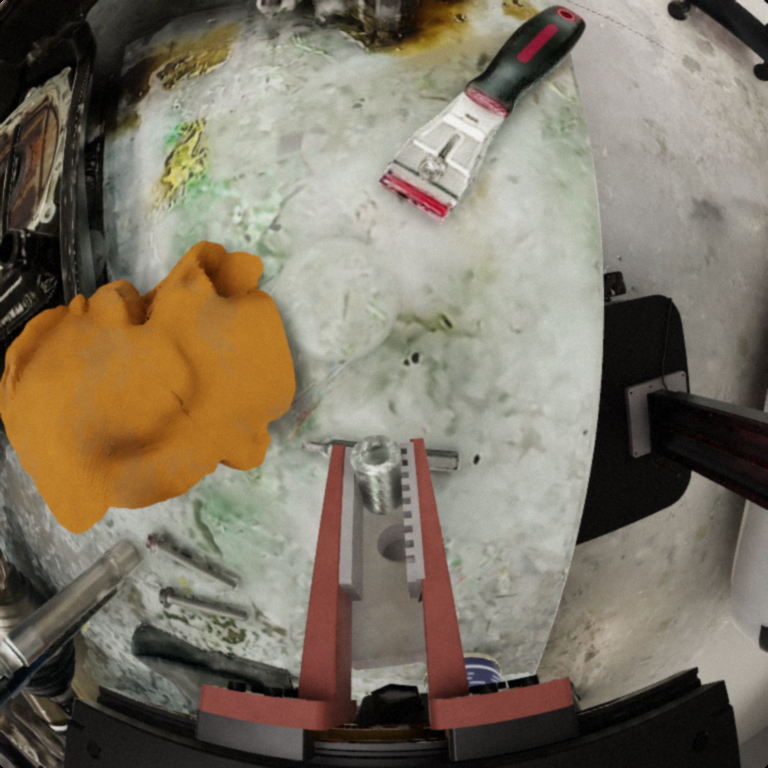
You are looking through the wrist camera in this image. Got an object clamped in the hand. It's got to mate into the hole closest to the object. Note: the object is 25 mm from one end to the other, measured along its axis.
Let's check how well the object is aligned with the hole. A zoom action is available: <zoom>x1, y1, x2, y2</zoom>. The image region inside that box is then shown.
<zoom>270, 370, 510, 610</zoom>
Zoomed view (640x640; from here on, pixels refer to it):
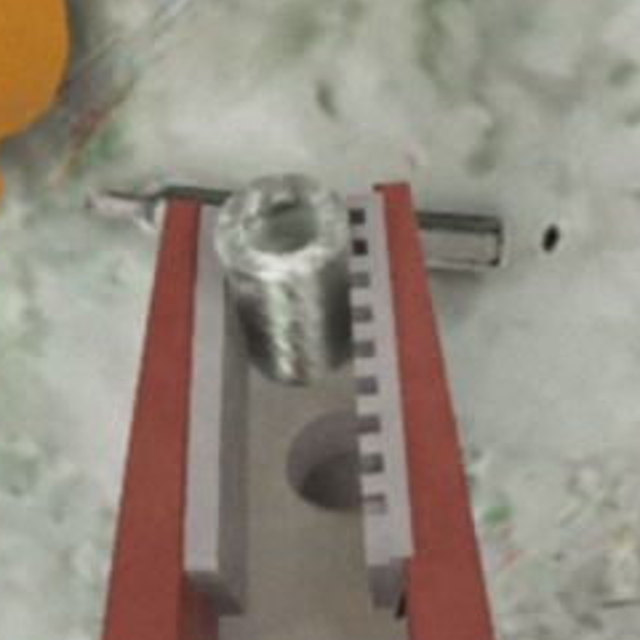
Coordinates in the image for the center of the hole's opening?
[345, 461]
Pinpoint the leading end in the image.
[305, 343]
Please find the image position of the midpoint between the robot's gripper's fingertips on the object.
[295, 248]
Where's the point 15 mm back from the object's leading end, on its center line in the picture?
[291, 277]
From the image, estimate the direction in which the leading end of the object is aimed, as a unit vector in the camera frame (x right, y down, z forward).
[0.10, 0.72, 0.69]
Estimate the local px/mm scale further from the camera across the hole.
5.8
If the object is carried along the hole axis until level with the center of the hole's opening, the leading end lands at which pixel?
[335, 475]
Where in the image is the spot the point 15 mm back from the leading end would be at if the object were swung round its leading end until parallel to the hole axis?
[289, 268]
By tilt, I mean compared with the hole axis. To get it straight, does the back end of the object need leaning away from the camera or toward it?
Away from the camera
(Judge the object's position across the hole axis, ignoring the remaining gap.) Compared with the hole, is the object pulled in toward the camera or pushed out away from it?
Pulled in
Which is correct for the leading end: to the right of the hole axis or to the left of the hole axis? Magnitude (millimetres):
left, 2.0 mm
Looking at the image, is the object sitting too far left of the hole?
Yes
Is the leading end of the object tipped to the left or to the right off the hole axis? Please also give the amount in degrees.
left, 0.2°
